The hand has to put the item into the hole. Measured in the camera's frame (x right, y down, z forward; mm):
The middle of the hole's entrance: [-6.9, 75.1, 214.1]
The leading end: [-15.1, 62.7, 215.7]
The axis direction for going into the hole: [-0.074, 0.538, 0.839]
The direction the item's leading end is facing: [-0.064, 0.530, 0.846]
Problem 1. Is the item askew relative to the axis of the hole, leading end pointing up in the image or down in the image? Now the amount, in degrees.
1 deg up
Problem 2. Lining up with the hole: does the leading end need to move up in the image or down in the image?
Down
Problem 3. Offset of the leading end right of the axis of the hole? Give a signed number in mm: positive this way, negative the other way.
-8.6
